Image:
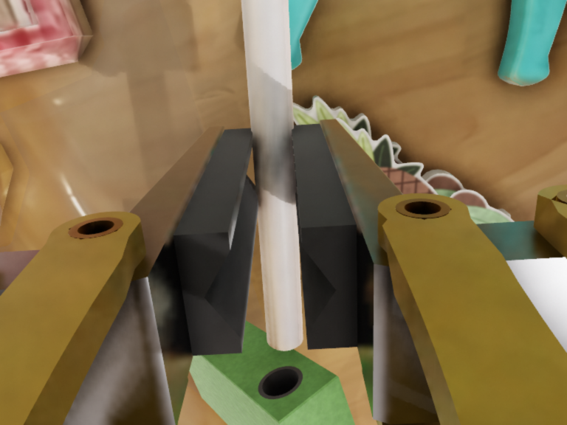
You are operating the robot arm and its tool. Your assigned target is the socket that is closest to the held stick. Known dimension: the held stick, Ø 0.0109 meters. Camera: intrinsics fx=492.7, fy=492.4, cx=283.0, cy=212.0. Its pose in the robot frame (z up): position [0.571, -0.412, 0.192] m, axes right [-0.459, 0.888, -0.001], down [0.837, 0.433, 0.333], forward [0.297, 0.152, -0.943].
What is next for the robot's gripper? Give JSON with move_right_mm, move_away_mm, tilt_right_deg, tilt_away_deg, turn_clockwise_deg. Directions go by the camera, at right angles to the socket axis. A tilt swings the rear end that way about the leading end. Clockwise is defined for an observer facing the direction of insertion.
{"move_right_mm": -5.9, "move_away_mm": -1.9, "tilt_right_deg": -14, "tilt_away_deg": 5, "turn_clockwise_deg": 0}

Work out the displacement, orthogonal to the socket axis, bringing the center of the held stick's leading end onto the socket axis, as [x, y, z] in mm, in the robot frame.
[3.8, -3.7, 3.1]

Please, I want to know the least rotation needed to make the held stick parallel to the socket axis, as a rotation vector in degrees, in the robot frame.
[1, -1, 15]

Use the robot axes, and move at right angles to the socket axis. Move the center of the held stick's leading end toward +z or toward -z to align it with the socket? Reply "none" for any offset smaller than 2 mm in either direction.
+z

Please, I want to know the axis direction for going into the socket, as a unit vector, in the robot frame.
[0.70, 0.71, 0.00]

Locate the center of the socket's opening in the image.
(280, 382)

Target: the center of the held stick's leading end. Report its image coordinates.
(285, 340)

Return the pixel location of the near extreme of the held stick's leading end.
(289, 351)

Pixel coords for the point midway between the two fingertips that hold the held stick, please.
(274, 165)

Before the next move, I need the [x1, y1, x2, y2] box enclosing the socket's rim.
[262, 368, 298, 395]

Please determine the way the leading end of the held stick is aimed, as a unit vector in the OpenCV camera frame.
[0.05, 0.93, 0.36]

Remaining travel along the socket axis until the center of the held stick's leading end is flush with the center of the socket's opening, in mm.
11.6 mm

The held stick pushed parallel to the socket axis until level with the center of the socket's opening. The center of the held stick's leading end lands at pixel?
(296, 371)

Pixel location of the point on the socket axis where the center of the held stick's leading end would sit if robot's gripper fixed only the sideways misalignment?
(268, 351)
